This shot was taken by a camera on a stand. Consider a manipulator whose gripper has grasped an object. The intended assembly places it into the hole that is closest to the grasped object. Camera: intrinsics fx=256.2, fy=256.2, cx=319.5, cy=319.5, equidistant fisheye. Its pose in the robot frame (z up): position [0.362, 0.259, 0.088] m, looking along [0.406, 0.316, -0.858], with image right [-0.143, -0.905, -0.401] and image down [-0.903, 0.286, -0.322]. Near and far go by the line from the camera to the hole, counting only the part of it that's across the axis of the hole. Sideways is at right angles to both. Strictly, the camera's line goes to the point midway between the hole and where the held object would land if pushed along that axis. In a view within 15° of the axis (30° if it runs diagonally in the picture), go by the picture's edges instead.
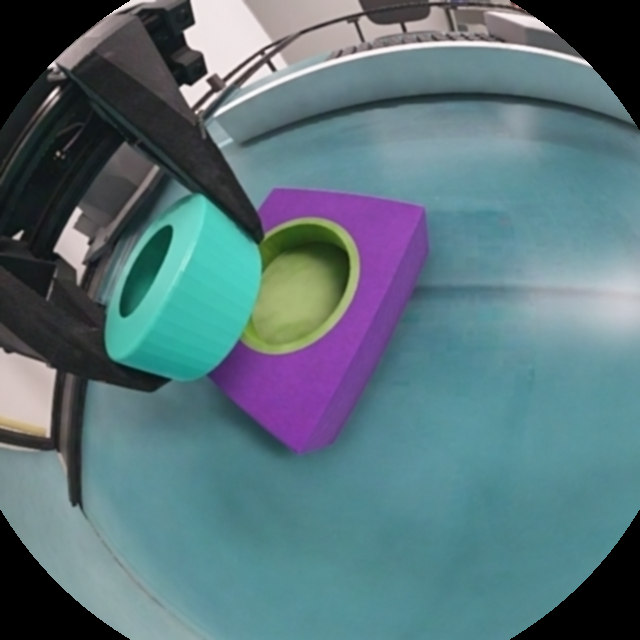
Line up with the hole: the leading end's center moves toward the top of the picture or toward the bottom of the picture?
Up
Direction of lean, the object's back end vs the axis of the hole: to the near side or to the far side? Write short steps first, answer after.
Leading end at (200, 301)
10 mm back along its center line: (171, 285)
If it were straight, that would be at (172, 286)
The difference has a component of 1.2 px to the far side
At about 1.87 px/mm, that's 1.2 / 1.87 = 0.6 mm
Its back end leans asin(0.6 / 10) = 3° that way, so its leading end points to the near side
Final answer: Far side
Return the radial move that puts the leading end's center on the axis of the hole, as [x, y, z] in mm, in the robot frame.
[12.2, -15.3, 0.0]
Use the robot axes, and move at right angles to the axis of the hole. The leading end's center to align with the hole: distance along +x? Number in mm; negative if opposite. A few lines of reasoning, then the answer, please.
Move toward the bottom of the picture ≈ -19.5 mm, along [-0.70, 0.72, 0.00]
Move to the far side ≈ -1.9 mm, along [0.72, 0.70, 0.00]
x: -19.5 × -0.7 + -1.9 × 0.72 = 12.3 mm
Final answer: 12.3
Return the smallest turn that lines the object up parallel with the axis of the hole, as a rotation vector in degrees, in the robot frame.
[2, -3, 0]
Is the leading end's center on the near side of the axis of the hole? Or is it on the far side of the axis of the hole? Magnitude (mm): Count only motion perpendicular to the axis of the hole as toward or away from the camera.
1.9 mm to the far side
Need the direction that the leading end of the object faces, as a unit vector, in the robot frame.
[-0.05, -0.04, -1.00]
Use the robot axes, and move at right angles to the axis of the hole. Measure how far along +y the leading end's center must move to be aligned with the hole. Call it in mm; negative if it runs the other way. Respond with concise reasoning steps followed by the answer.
Move toward the bottom of the picture ≈ -19.5 mm, along [-0.70, 0.72, 0.00]
Move to the far side ≈ -1.9 mm, along [0.72, 0.70, 0.00]
y: -19.5 × 0.72 + -1.9 × 0.7 = -15.4 mm
Final answer: -15.4
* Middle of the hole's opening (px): (284, 278)
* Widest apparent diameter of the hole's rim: 136 px
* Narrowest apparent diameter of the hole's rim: 101 px
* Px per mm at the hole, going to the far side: 2.3
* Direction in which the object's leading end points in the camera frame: [0.45, 0.35, 0.82]
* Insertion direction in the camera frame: [0.40, 0.32, 0.86]
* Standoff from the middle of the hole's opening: 21.0 mm
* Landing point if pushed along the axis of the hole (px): (248, 325)
